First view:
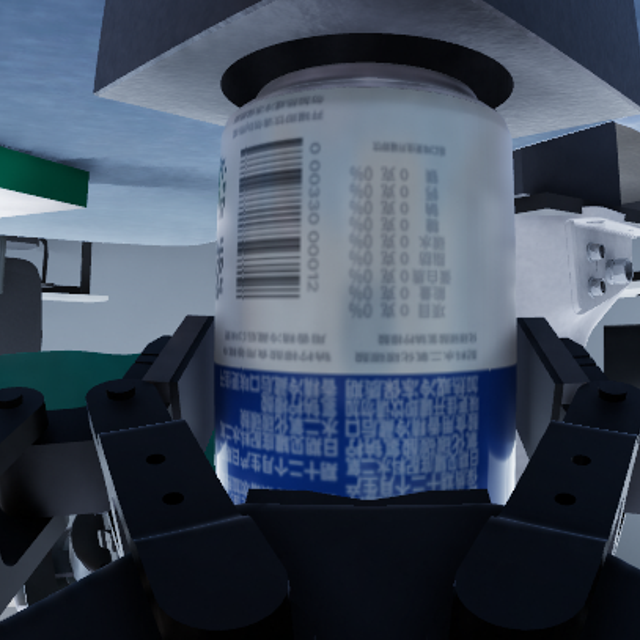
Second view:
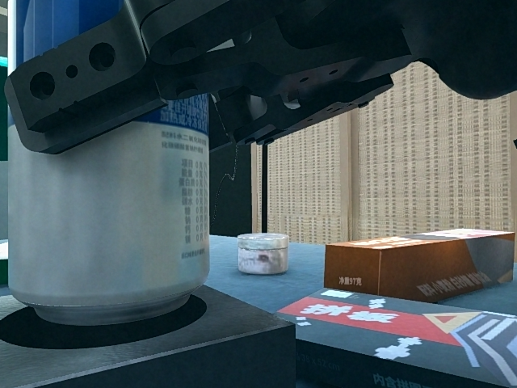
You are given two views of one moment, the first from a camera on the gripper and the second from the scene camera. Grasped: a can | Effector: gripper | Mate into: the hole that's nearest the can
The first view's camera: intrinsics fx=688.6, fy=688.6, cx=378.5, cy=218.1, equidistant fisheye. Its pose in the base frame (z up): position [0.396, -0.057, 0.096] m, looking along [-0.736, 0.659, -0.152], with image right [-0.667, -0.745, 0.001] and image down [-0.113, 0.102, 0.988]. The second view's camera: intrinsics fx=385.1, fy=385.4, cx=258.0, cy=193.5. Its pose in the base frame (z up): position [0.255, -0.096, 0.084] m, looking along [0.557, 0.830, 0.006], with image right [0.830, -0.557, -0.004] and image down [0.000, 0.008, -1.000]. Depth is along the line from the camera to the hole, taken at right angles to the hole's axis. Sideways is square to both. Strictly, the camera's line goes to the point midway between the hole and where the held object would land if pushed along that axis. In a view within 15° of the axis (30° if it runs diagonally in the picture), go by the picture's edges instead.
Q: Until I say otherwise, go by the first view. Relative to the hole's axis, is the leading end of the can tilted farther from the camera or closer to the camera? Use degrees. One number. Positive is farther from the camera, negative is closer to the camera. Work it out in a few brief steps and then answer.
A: If it were straight, the can would be seen about 71° from end-on
It's seen about 72° from end-on
Its tail end leans 72 - 71 = 1° farther from the camera, so its leading end points closer to the camera
Final answer: -1

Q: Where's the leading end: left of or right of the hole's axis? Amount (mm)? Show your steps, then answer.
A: Leading end at [366, 100], hole at [367, 92]
Gap along the axis ≈ 2.9 mm
Pushed straight in, it lands at [366, 88]
Its miss has a component of 0.4 px left
Scale that way ≈ 4.4 px/mm
Offset = 0.4 / 4.4 = 0.1 mm
Final answer: Left, 0.1 mm

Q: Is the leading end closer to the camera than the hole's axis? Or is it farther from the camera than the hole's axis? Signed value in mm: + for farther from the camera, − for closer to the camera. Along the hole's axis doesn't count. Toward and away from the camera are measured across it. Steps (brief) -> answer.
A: The first view: leading end at [366, 100], hole at [367, 92]
The second view: leading end at [117, 303], hole at [110, 311]
Let g be the gap along the axis, d the offset away from the first view's camera, and s the offset to the right in the first view
s ≈ -0.1 mm
In the first view it looks 1.8 mm out along the axis: 0.94 g + 0.33 d = 1.8
In the second view it looks 2.4 mm across the axis (right is positive): -0.87 d - 0.5 s = 2.4
Solving: g = 2.9 mm, d = -2.7 mm
Final answer: -2.7
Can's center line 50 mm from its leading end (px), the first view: [365, 326]
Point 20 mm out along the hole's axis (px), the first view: [366, 177]
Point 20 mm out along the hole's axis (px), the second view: [110, 253]
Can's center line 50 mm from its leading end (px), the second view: [116, 159]
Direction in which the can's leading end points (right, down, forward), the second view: [0.01, 1.00, -0.01]
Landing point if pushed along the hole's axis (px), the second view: [117, 311]
